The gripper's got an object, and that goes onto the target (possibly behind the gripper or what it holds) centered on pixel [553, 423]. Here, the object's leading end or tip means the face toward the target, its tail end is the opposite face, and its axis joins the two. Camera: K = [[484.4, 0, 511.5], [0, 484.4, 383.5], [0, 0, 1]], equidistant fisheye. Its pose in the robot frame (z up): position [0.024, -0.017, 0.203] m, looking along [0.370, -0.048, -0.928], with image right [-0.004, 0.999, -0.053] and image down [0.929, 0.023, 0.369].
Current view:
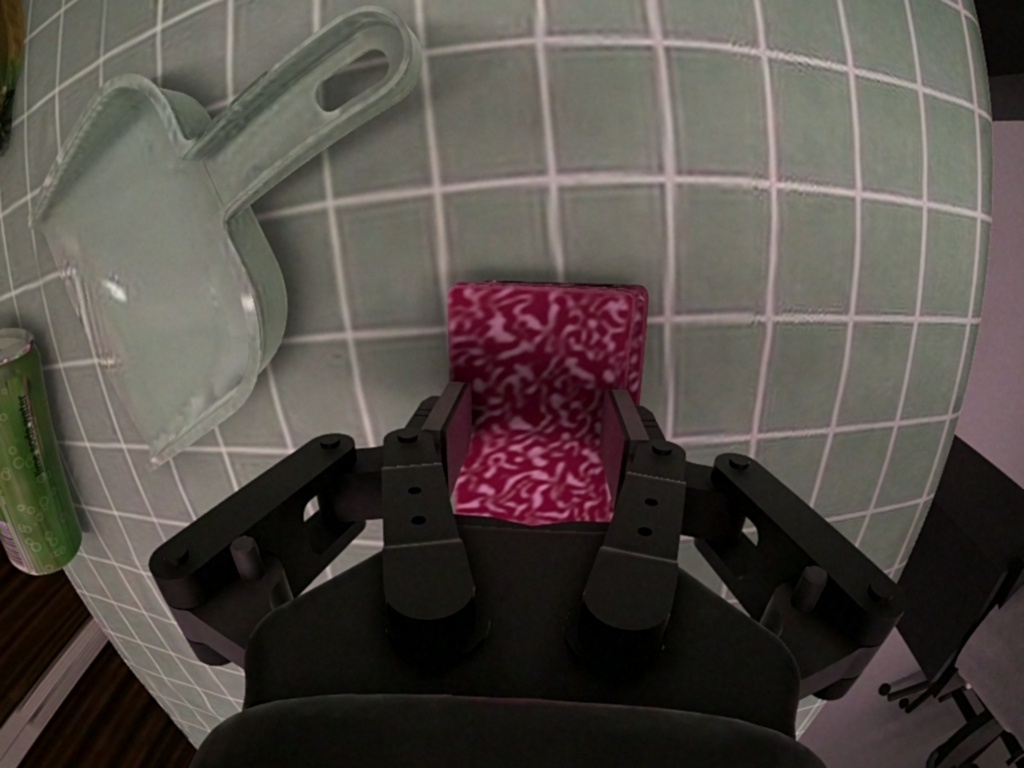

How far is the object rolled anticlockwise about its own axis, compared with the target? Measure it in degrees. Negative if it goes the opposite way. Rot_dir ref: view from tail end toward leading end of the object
-1
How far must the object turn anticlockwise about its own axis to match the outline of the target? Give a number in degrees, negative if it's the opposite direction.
+1
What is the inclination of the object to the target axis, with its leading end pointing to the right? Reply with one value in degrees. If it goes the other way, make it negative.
+1
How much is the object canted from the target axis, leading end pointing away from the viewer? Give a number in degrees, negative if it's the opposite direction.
-1
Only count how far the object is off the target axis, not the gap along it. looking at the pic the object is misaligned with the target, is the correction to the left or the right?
to the right
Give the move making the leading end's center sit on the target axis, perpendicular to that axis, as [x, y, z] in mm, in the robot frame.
[3.1, 5.6, 0.0]
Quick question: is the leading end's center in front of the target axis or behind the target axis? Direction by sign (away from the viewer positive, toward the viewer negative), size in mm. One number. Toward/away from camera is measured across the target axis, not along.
-3
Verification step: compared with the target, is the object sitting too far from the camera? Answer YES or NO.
NO
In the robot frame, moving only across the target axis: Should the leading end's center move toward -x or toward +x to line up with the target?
+x
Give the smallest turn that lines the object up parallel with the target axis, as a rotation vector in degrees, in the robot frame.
[-1, -1, 0]
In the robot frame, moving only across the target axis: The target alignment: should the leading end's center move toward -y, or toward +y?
+y
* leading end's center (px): (537, 415)
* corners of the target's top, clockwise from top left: (465, 291), (649, 295), (622, 527), (473, 523)
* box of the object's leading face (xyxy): [449, 281, 636, 522]
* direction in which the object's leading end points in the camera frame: [0.06, -0.39, 0.92]
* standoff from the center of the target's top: 1 mm
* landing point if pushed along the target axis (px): (537, 414)
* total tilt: 1 degree
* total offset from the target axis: 6 mm
